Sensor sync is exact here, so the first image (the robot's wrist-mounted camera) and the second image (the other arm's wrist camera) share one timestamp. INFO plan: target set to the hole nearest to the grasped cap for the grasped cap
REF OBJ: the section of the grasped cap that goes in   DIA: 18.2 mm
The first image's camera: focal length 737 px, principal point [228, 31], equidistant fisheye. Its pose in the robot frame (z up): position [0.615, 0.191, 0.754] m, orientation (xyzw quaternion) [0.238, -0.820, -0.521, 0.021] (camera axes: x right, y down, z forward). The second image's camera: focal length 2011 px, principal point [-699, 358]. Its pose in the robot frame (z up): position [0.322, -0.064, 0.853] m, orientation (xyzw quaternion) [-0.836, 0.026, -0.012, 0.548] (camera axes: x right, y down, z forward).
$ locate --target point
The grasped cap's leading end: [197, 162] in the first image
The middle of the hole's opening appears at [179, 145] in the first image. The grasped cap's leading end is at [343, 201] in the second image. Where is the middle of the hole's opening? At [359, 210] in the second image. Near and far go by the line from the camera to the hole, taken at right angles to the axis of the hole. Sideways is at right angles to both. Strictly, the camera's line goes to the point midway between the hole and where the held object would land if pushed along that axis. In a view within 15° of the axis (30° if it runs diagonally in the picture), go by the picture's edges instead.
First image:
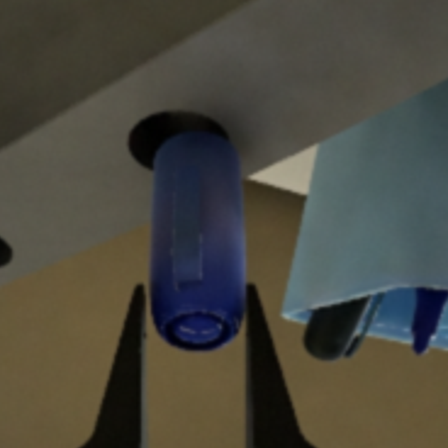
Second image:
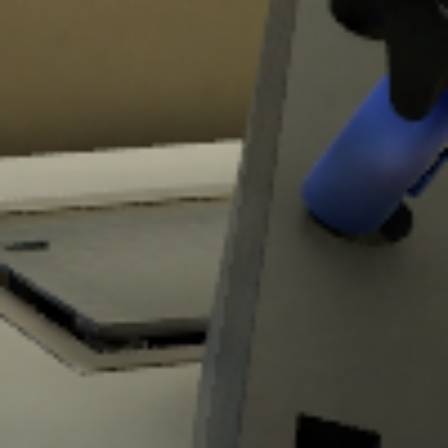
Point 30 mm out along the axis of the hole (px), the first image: [174, 267]
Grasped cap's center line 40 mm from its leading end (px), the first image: [197, 314]
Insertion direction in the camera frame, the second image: [0.03, 0.66, 0.75]
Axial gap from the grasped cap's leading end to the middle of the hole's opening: 3 mm
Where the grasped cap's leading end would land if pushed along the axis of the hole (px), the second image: [338, 210]
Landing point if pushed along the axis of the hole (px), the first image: [197, 152]
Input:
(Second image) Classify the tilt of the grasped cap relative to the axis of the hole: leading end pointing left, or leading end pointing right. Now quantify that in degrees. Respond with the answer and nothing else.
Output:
Left, 8°
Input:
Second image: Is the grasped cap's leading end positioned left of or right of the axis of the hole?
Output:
Left
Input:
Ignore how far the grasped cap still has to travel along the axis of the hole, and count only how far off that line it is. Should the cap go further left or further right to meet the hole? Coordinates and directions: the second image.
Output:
right
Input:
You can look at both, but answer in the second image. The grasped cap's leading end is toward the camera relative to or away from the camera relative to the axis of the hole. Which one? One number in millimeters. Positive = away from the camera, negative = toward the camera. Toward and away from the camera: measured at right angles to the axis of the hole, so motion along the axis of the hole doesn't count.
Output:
-3
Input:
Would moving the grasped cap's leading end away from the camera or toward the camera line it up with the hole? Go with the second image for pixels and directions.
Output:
Away
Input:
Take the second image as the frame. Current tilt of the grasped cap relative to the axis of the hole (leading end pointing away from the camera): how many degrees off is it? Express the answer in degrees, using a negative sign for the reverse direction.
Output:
5
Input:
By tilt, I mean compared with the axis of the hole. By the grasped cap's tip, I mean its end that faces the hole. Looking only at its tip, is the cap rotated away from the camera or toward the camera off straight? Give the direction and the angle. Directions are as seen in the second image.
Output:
Away from the camera, 5°
